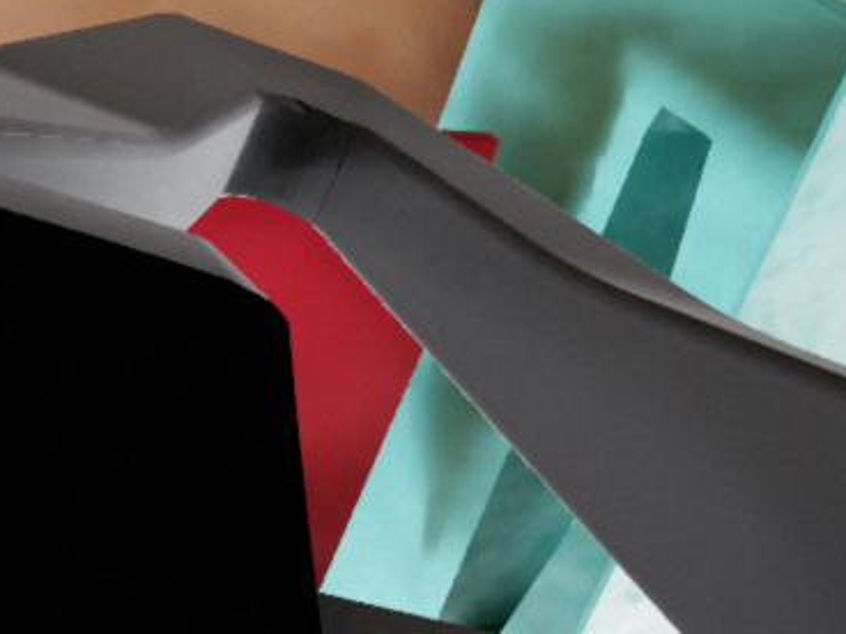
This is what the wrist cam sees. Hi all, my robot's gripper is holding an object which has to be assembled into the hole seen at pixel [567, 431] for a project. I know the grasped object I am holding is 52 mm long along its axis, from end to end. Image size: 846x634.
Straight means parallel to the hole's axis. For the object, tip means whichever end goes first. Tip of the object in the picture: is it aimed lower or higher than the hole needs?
lower
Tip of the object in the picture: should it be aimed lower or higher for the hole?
higher
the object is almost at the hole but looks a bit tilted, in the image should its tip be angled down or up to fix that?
its tip should be angled up.
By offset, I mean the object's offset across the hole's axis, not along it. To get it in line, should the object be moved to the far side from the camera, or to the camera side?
To the camera side, 6.4 mm.
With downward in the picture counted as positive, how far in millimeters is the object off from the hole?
-3.1 mm
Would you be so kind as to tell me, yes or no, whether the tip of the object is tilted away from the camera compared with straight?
No
